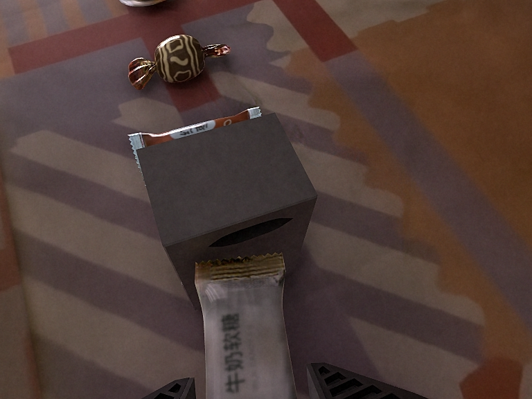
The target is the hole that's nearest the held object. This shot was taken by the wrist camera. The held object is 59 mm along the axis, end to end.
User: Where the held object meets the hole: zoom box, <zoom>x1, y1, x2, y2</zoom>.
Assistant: <zoom>110, 99, 410, 399</zoom>
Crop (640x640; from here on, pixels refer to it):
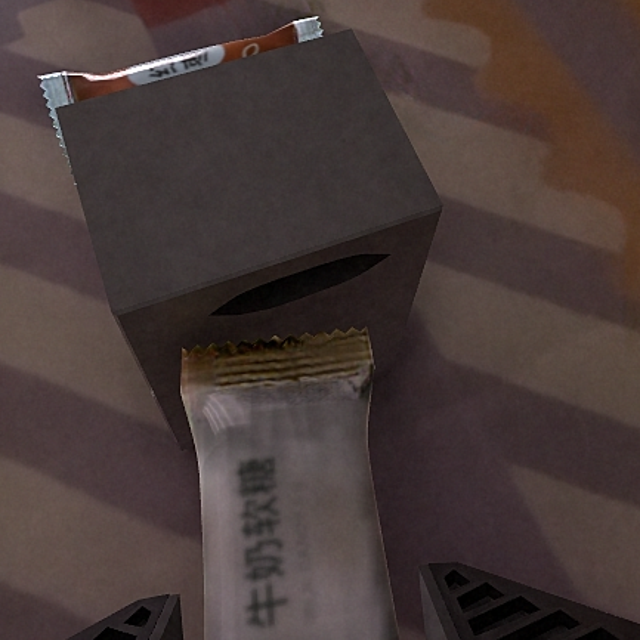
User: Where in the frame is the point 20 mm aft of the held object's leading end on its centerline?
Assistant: (289, 483)
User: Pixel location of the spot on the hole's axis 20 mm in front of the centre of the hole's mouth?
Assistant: (357, 423)
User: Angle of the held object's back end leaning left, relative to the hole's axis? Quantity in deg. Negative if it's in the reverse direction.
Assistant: 13.0
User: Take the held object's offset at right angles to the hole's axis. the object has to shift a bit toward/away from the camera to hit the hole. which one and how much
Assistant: toward, 3.3 mm
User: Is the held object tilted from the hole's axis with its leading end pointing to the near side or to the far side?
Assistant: far side
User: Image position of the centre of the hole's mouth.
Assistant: (302, 285)
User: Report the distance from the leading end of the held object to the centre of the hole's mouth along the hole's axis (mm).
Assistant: 4.1 mm
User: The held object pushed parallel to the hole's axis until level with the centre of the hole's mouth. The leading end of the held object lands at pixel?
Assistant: (265, 309)
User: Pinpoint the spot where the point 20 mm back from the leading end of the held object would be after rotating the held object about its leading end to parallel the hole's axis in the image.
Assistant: (328, 478)
